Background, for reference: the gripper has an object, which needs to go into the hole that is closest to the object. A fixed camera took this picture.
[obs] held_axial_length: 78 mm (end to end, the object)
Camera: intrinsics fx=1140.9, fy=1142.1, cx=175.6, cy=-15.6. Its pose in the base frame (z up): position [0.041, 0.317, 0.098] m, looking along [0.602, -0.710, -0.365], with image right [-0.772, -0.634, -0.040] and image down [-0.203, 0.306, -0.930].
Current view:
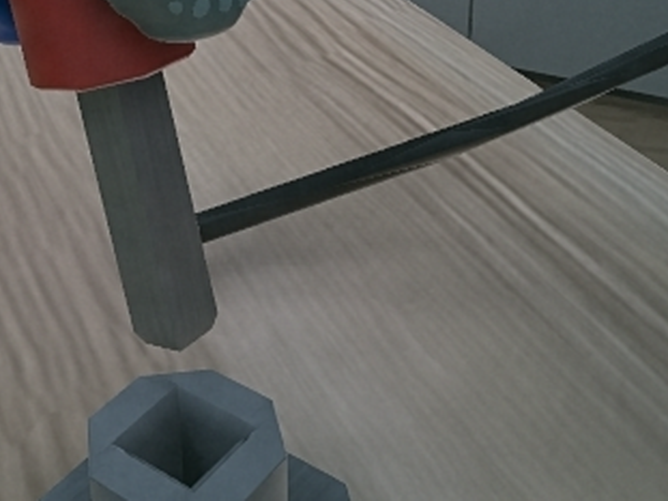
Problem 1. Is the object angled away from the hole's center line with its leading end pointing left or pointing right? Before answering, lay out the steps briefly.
Leading end at (179, 337)
30 mm back along its center line: (123, 100)
If it were straight, that would be at (168, 115)
The difference has a component of 45.7 px left
At about 8.84 px/mm, that's 45.7 / 8.84 = 5.2 mm
Its top leans asin(5.2 / 30) = 10° that way, so its leading end points right
Final answer: right

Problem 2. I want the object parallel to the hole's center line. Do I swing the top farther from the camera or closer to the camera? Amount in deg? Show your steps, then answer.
If it were straight, the object would be seen about 51° from end-on
It's seen about 64° from end-on
Its top leans 64 - 51 = 13° farther from the camera, so its leading end points closer to the camera
Final answer: closer, 13°

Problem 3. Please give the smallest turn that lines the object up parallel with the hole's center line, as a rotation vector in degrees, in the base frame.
[-3, -16, 0]

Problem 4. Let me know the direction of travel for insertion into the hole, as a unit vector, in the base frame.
[0.00, 0.00, -1.00]

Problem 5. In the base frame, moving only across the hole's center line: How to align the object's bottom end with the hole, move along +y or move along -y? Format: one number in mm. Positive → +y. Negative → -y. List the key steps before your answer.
Move right ≈ 0.1 mm, along [-0.76, -0.66, 0.00]
Move farther from the camera ≈ -0.3 mm, along [0.66, -0.76, 0.00]
y: 0.1 × -0.66 + -0.3 × -0.76 = 0.2 mm
Final answer: 0.2

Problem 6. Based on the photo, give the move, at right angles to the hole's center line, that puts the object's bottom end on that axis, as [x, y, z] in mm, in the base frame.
[-0.2, 0.1, 0.0]

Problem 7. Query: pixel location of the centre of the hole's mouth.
(184, 436)

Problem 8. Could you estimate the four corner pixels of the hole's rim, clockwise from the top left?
(116, 443), (177, 389), (252, 429), (192, 488)

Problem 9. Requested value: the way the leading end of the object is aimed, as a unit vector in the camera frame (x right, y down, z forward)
[0.22, 0.96, 0.15]

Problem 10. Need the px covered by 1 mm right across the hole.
8.0

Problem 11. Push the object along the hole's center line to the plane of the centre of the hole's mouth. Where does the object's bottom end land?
(183, 434)
